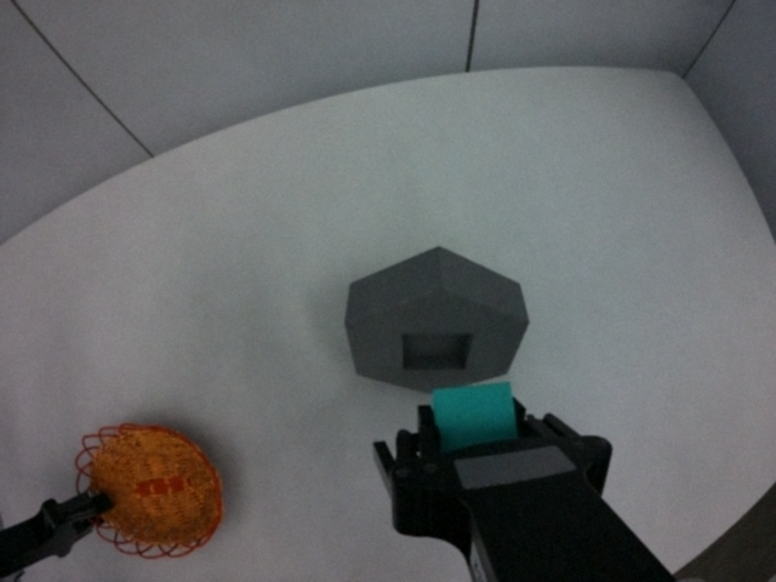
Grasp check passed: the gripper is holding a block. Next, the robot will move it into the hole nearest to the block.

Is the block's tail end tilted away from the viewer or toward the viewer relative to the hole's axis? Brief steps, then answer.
If it were straight, the block would be seen about 65° from end-on
It's seen about 78° from end-on
Its tail end leans 78 - 65 = 13° away from the viewer, so its leading end points toward the viewer
So: Away
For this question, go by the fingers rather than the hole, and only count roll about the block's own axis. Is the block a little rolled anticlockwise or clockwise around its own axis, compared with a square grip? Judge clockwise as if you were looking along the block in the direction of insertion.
Anticlockwise
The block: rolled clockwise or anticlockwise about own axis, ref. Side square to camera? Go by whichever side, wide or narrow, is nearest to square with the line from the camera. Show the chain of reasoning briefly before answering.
Across its leading end, its midline runs from (431, 397) to (502, 390)
Square to the camera, that would run from (431, 398) to (503, 388)
So it's rolled about 8° clockwise
So: Clockwise
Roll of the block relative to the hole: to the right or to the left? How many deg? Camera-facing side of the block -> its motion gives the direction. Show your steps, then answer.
Across its leading end, its midline runs from (431, 397) to (502, 390)
Matched to the hole, that would run from (431, 396) to (502, 390)
So it's rolled about 2° to the left
So: 2° left
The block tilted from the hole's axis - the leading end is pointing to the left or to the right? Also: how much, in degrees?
2° left
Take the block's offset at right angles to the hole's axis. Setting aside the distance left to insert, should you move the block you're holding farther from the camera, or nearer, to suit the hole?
Farther
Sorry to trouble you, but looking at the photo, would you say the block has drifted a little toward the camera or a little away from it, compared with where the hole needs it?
toward
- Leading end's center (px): (467, 393)
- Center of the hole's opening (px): (435, 353)
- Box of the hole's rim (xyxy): [401, 333, 473, 369]
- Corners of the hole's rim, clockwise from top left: (401, 333), (473, 333), (464, 369), (402, 369)
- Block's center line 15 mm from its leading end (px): (470, 420)
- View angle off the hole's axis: 58°
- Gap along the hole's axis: 30.9 mm
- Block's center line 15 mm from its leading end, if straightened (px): (469, 418)
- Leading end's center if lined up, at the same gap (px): (437, 399)
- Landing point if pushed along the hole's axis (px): (463, 347)
